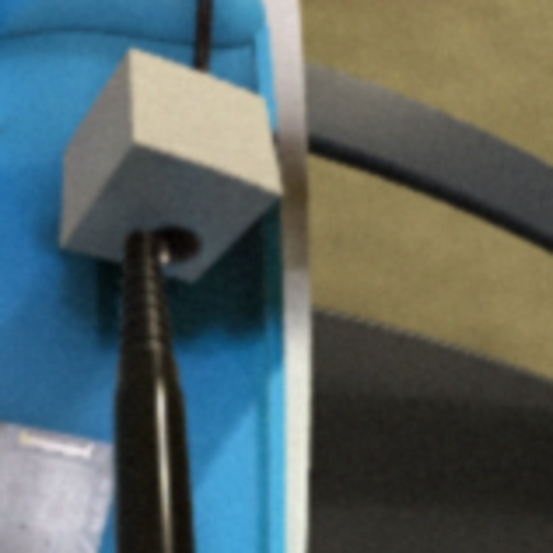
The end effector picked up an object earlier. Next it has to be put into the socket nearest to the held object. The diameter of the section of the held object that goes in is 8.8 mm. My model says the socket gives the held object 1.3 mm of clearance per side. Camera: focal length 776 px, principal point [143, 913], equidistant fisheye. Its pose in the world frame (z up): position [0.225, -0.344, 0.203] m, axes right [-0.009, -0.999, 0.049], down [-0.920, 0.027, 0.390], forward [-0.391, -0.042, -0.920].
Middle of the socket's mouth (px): [171, 245]
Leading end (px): [140, 237]
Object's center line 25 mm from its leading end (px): [144, 323]
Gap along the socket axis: 4 mm
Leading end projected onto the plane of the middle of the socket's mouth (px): [139, 226]
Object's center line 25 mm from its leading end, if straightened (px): [143, 329]
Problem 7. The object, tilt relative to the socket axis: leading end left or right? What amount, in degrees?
1° left
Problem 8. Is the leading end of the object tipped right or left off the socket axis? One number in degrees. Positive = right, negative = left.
-1
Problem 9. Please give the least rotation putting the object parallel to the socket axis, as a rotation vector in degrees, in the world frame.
[0, -4, 0]
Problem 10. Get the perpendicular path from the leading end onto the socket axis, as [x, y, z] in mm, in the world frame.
[-1.7, -6.5, -5.7]
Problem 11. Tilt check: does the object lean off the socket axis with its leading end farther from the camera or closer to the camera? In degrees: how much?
4° farther
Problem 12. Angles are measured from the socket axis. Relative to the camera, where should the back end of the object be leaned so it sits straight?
Away from the camera
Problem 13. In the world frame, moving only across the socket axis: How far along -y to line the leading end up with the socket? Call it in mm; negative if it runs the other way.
7
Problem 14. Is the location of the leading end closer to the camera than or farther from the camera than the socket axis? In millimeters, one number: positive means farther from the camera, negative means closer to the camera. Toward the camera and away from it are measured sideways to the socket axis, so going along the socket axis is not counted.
-6
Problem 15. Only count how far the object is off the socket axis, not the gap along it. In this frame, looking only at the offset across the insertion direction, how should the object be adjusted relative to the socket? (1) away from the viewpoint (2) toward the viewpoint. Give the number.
1
